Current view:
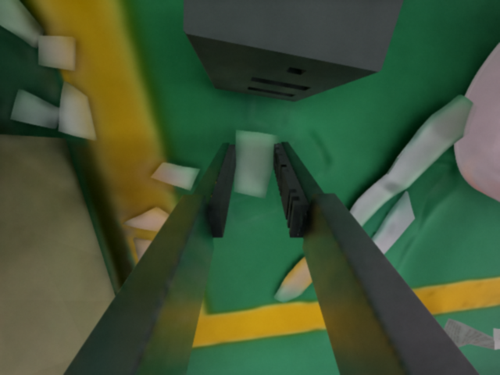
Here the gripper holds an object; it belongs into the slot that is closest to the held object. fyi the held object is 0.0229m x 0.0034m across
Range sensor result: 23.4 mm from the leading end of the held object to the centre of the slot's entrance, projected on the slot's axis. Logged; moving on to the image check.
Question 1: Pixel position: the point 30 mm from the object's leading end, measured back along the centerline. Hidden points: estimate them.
[249, 187]

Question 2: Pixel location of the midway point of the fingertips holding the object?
[255, 154]

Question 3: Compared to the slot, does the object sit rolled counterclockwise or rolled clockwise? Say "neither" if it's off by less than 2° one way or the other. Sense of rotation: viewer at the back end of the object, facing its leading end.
counterclockwise

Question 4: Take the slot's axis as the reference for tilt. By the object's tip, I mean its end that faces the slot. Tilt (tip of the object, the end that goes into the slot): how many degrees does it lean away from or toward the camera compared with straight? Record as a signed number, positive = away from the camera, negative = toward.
3.8°

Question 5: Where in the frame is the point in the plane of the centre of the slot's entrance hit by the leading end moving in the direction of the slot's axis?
[265, 82]

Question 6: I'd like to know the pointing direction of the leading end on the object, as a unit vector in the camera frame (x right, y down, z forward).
[0.14, -0.96, -0.25]

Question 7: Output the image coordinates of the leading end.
[258, 132]

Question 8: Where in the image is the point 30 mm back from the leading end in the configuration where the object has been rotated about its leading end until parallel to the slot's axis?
[250, 186]
